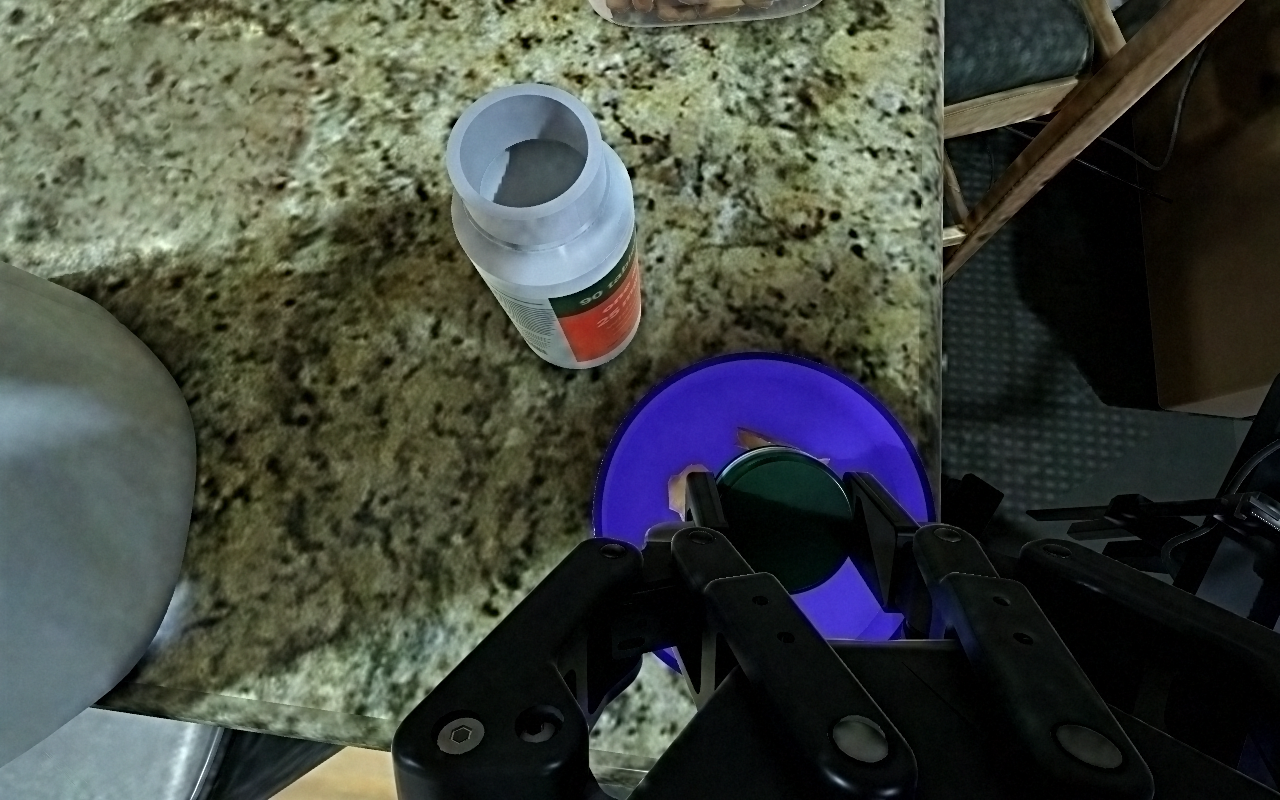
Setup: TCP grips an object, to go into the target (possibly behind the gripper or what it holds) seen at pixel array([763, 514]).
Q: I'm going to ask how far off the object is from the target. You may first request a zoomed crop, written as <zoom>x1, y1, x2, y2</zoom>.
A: <zoom>400, 90, 1110, 800</zoom>
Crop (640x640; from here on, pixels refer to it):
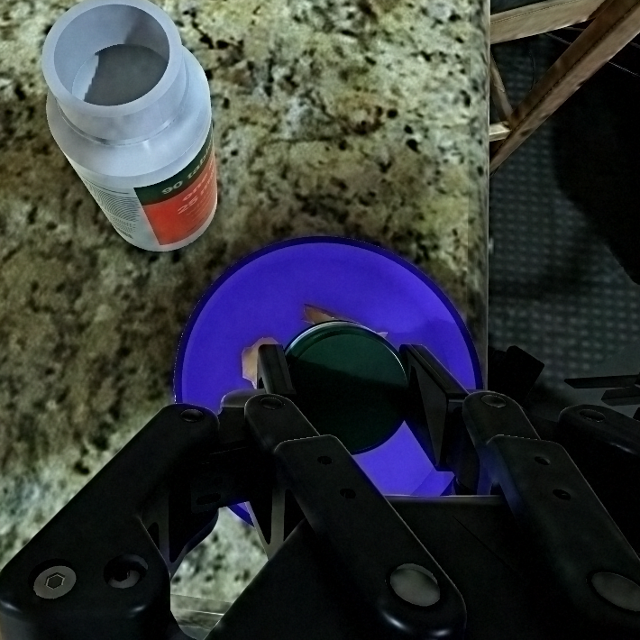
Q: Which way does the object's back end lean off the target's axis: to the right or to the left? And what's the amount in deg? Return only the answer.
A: 1° right
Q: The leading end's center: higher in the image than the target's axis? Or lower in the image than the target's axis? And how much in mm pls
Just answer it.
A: 0 mm
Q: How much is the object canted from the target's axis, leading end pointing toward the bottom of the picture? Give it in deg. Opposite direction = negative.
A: -17
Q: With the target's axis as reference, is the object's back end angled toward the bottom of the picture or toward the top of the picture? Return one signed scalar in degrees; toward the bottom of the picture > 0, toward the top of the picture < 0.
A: 17
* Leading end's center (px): (336, 380)
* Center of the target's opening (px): (327, 382)
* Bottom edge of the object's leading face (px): (335, 440)
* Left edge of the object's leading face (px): (274, 380)
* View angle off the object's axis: 19°
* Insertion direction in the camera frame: [0.03, 0.23, 0.97]
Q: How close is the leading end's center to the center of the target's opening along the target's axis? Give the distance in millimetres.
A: Unclear from nearly end-on: roughly 14 to 35 mm. A look from the side would help.
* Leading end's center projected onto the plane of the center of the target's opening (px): (322, 383)
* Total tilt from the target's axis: 17°
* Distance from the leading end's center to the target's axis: 2 mm
